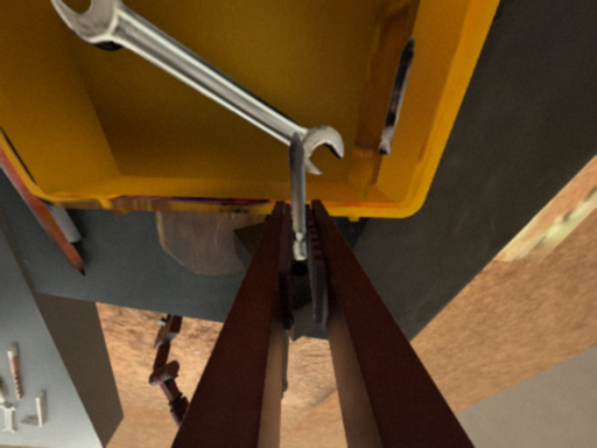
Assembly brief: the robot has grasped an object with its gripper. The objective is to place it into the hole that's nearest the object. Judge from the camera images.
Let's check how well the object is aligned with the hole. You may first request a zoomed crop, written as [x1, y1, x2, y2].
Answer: [250, 170, 370, 290]
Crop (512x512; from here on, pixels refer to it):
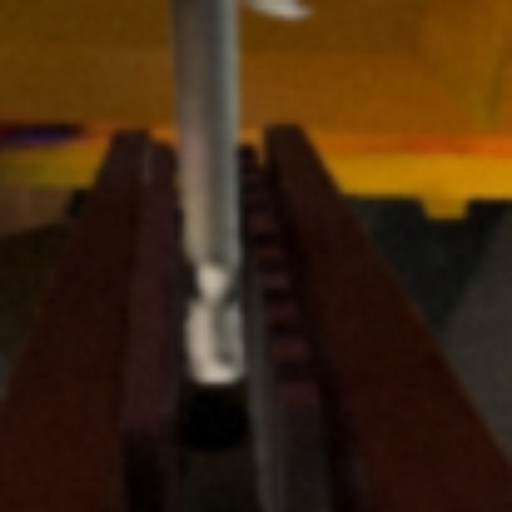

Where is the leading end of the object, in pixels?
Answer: (216, 372)

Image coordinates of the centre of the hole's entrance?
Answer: (208, 421)

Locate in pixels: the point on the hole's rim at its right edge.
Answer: (252, 423)

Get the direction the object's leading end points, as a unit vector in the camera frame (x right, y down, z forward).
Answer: [0.04, 0.96, 0.27]

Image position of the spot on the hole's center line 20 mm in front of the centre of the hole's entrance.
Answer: (215, 269)

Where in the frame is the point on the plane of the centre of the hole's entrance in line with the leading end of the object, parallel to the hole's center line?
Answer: (214, 423)

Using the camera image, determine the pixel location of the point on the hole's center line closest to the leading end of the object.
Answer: (210, 370)

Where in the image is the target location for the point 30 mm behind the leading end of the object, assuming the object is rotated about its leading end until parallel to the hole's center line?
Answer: (229, 108)

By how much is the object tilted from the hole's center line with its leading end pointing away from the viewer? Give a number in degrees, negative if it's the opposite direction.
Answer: -11

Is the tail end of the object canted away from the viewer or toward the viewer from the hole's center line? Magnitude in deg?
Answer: away, 11°

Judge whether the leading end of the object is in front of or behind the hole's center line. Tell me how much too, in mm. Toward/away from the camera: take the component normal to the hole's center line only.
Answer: in front, 0.2 mm

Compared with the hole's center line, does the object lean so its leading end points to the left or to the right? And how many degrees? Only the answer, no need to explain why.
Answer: right, 4°
